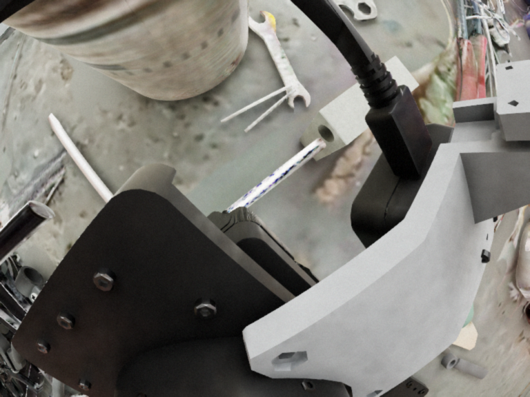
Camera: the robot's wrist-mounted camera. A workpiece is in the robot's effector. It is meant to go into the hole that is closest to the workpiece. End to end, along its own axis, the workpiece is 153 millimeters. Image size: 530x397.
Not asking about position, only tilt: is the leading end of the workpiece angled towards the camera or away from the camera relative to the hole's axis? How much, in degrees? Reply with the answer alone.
towards, 6°
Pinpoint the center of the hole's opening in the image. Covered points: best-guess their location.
(325, 133)
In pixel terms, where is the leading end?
(322, 142)
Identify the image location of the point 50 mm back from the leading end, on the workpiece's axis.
(247, 200)
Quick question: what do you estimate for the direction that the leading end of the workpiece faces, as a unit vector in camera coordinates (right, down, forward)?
[0.79, -0.61, -0.12]
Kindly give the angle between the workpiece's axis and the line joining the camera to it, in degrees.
79°
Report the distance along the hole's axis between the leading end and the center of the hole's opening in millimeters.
5 mm
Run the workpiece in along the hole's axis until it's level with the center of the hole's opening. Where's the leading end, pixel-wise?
(328, 137)
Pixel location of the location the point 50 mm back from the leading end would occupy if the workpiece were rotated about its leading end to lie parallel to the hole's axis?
(247, 202)
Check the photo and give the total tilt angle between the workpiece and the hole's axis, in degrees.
6°
